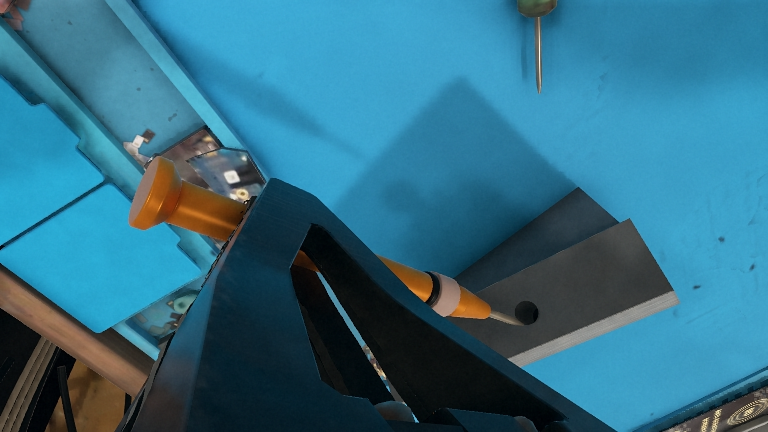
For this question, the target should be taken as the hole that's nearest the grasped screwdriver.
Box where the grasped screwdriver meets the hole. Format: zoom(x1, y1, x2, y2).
zoom(430, 280, 530, 380)
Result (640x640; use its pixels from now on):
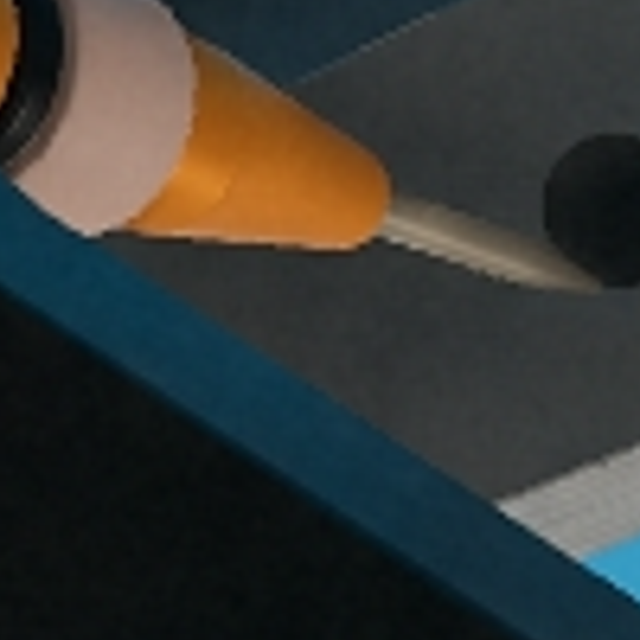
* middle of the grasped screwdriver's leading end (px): [595, 285]
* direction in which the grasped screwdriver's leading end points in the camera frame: [0.75, 0.34, 0.57]
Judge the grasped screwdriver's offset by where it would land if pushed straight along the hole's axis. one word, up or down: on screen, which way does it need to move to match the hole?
up
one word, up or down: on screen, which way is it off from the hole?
down
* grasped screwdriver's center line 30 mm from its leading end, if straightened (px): [364, 251]
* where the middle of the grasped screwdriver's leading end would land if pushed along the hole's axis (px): [606, 287]
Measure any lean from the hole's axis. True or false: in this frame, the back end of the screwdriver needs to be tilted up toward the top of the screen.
False
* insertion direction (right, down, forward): [0.53, 0.23, 0.81]
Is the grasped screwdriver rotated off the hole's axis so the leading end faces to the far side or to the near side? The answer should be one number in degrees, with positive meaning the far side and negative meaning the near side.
-19
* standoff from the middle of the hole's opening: 0.0018 m
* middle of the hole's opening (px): [617, 209]
